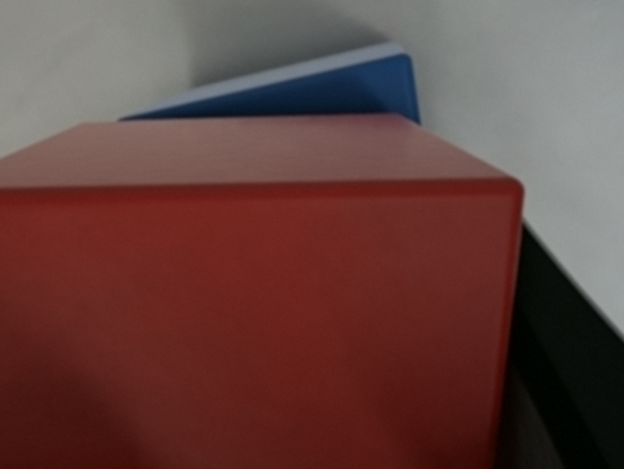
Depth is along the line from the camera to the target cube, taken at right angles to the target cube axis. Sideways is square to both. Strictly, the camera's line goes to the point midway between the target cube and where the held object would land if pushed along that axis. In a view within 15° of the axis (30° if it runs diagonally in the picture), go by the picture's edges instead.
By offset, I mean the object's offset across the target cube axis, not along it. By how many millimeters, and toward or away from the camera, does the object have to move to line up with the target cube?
4.8 mm toward the camera.
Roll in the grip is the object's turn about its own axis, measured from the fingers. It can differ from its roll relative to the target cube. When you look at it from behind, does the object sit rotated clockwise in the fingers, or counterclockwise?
clockwise
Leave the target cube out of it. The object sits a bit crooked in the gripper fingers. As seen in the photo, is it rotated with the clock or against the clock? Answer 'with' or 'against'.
with
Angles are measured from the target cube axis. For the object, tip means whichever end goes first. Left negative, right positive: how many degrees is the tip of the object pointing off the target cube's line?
-7°
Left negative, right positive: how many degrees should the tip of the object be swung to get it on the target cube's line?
7°
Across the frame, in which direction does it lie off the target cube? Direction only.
left
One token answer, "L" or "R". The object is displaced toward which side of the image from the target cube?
L
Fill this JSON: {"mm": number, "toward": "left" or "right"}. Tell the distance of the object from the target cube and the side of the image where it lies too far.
{"mm": 4.1, "toward": "left"}
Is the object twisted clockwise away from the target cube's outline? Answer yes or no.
Yes
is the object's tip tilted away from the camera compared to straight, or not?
yes
